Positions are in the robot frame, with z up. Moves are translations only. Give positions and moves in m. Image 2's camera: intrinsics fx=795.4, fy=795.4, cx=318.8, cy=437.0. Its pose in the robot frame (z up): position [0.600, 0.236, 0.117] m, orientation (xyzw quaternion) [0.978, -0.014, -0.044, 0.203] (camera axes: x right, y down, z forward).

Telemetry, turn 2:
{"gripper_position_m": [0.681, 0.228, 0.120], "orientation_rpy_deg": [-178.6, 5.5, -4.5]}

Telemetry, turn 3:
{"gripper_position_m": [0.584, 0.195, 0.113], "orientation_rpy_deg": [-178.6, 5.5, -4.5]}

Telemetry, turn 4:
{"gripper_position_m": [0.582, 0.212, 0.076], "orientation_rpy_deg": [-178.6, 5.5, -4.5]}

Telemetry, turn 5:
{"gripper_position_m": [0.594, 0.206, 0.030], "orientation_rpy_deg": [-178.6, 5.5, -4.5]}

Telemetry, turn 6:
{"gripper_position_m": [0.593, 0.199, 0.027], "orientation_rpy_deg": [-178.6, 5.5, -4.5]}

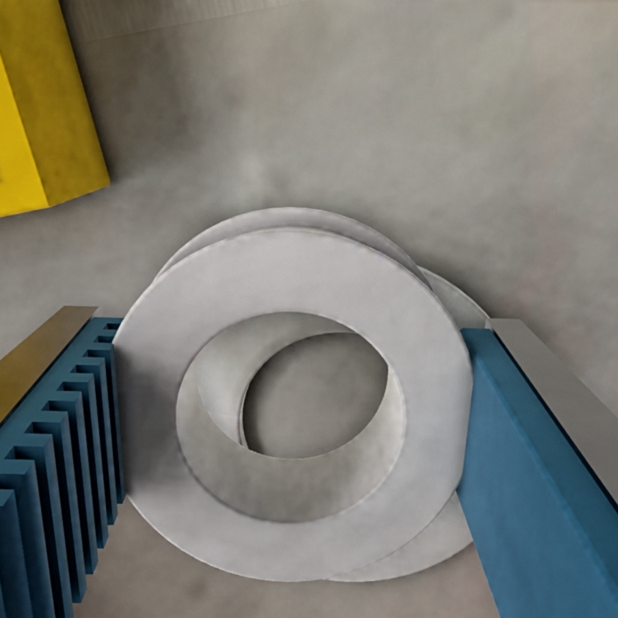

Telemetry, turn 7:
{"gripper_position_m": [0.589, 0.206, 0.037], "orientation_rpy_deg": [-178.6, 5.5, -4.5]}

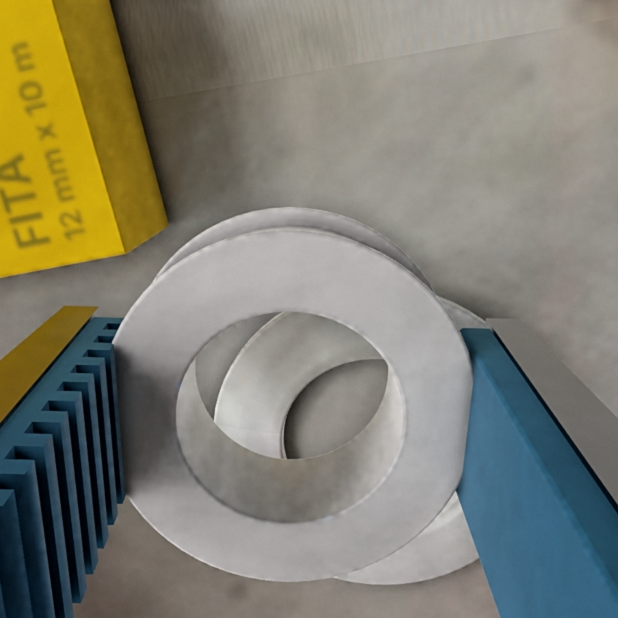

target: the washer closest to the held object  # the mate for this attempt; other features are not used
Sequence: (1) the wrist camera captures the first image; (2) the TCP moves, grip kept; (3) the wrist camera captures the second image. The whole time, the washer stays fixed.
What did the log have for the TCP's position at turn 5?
[0.594, 0.206, 0.030]
